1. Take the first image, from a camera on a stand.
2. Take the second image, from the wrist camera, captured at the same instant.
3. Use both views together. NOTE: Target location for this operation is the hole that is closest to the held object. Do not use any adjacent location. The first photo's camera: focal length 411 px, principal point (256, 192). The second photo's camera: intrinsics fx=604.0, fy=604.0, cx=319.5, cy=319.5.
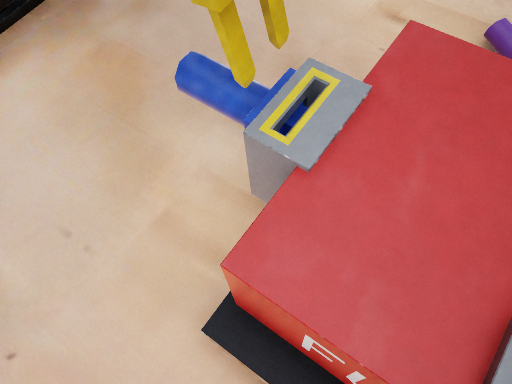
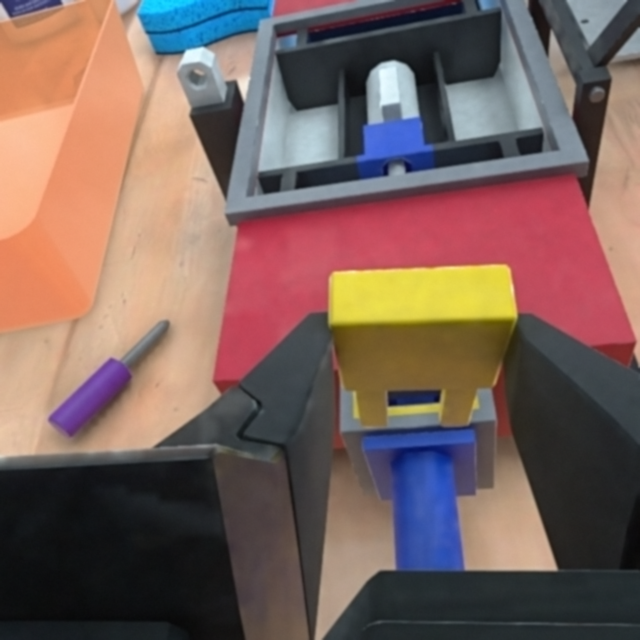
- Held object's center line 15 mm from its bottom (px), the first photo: (255, 28)
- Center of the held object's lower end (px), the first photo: (265, 63)
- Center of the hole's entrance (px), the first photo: (300, 104)
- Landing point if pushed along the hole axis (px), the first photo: (266, 85)
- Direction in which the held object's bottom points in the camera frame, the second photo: [0.12, 0.50, 0.86]

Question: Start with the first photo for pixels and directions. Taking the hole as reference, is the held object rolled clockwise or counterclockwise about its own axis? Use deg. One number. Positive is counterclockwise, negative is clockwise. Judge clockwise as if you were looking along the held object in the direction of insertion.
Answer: -1.4
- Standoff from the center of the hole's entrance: 10.8 mm
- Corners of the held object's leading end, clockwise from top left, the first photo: (282, 38), (288, 40), (246, 90), (240, 87)

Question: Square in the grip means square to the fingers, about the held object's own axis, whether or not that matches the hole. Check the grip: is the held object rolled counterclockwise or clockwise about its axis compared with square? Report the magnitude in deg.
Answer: Clockwise, 0.6°
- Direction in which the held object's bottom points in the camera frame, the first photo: [0.22, 0.47, 0.86]
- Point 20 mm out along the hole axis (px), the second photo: (406, 353)

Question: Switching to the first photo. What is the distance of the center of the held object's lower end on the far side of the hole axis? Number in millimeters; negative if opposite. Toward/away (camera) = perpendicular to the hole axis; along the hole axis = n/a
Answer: +8.5
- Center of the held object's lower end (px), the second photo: (413, 424)
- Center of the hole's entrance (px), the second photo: (413, 394)
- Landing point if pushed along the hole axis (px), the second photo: (416, 443)
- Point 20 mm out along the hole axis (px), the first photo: (303, 61)
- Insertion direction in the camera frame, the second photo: [0.21, 0.61, 0.76]

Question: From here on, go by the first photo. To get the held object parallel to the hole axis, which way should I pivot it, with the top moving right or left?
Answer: Right

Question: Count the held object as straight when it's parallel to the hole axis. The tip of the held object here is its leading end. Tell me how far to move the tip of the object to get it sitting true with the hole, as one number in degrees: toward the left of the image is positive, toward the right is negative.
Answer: 10.0°

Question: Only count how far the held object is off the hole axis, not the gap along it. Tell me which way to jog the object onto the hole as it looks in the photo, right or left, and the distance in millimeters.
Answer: Right, 12.4 millimeters

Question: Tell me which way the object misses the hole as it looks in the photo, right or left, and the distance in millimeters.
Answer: Left, 12.4 millimeters

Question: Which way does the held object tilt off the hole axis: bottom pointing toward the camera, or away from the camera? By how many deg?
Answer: Toward, 0.2°
